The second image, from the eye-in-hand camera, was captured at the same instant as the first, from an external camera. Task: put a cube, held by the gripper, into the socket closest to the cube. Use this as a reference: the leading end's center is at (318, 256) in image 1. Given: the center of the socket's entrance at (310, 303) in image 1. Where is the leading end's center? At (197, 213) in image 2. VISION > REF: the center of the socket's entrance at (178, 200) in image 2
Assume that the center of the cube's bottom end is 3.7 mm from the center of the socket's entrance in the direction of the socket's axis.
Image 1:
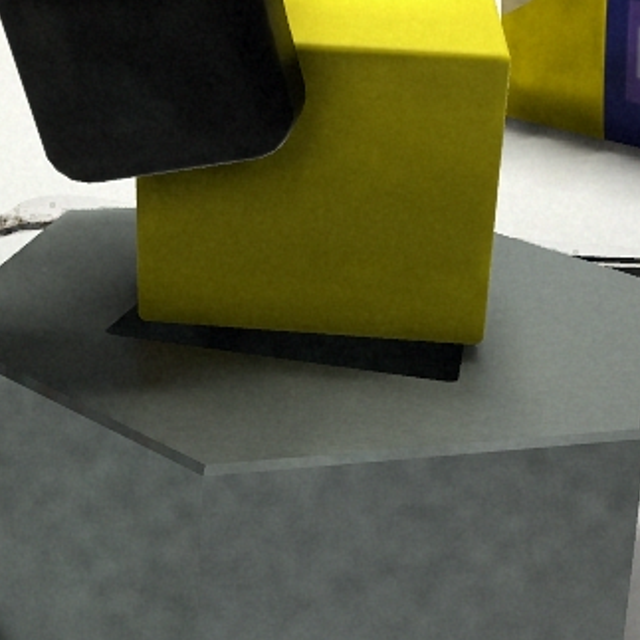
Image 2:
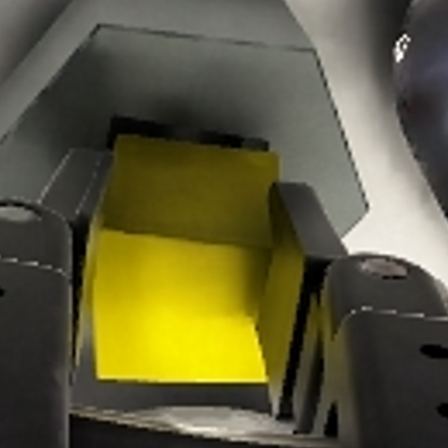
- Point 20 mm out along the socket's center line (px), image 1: (321, 101)
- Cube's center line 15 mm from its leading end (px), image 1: (324, 119)
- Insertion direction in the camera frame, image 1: [-0.03, 0.96, 0.29]
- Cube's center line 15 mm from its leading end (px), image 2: (189, 263)
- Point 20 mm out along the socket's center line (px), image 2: (192, 267)
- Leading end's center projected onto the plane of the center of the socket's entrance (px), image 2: (194, 202)
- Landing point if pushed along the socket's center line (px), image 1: (316, 292)
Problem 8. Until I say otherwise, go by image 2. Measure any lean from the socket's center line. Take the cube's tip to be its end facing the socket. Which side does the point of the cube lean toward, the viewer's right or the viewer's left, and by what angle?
The viewer's right, 12°
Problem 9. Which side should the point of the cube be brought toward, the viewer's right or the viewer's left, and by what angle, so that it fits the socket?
The viewer's left, 12°
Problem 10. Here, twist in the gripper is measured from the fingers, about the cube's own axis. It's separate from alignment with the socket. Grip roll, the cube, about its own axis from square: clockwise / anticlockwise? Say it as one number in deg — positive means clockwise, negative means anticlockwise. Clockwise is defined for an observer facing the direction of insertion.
-8
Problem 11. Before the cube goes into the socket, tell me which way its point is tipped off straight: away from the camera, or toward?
Away
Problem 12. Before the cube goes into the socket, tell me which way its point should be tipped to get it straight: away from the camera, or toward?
Toward
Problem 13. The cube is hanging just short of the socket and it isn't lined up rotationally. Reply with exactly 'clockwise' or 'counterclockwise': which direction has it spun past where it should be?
counterclockwise
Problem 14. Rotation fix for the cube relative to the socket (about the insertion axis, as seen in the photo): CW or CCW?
CW
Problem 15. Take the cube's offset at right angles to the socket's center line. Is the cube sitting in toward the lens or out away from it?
out
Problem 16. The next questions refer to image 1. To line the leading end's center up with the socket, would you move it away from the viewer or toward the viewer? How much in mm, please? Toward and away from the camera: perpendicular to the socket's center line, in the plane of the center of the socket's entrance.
2.9 mm toward
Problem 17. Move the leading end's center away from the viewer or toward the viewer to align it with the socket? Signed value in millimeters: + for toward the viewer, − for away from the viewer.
2.9
